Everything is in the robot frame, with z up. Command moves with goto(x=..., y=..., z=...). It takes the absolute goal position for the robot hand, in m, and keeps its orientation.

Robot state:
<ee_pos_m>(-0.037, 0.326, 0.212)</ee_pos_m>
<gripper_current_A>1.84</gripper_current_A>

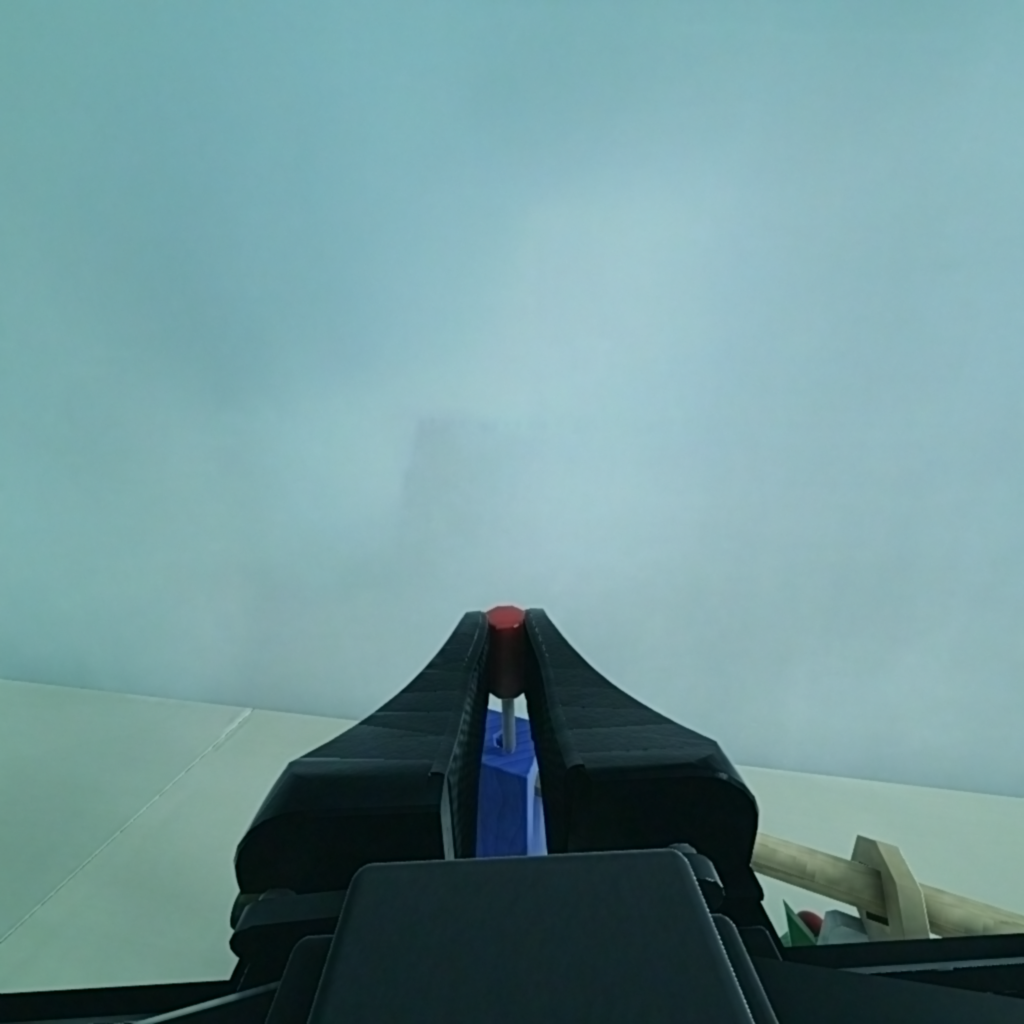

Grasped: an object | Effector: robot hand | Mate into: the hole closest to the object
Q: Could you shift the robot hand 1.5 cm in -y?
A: goto(x=-0.037, y=0.311, z=0.212)
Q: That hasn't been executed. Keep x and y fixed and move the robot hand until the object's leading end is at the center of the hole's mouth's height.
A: goto(x=-0.037, y=0.326, z=0.211)
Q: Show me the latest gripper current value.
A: 1.84 A
